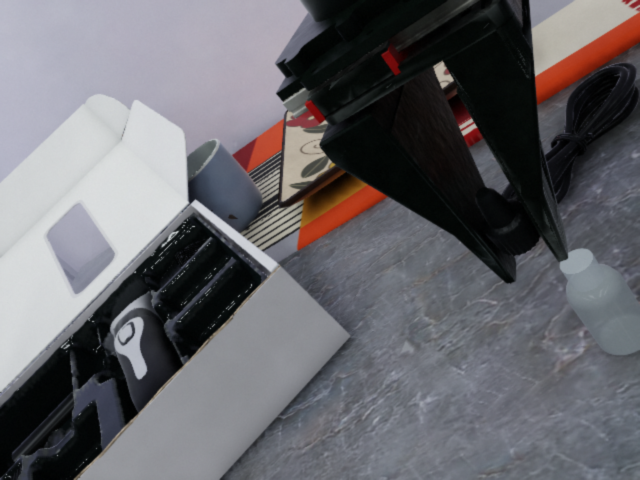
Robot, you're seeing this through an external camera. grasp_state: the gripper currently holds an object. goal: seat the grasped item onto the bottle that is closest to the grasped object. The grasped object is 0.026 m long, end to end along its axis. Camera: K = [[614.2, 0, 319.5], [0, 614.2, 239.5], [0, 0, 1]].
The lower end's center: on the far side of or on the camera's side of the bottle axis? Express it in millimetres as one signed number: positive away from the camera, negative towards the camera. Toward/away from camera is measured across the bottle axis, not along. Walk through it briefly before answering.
Lower end at (519, 236), bottle at (575, 261)
Gap along the axis ≈ 23.4 mm
Pushed straight on, it lands at (551, 281)
Its miss has a component of 4.7 px towards the camera
Scale that way ≈ 1.96 px/mm
Offset = 4.7 / 1.96 = 2.4 mm
Answer: -2.4
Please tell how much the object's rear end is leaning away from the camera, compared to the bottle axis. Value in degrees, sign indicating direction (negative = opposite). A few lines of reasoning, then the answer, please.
If it were straight, the object would be seen about 53° from end-on
It's seen about 43° from end-on
Its rear end leans 53 - 43 = 10° towards the camera, so its lower end points away from the camera
Answer: -10
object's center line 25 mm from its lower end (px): (483, 193)
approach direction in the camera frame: [0.61, 0.66, 0.43]
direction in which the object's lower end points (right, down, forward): [0.64, 0.52, 0.57]
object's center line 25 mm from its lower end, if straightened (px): (482, 183)
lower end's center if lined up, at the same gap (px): (545, 215)
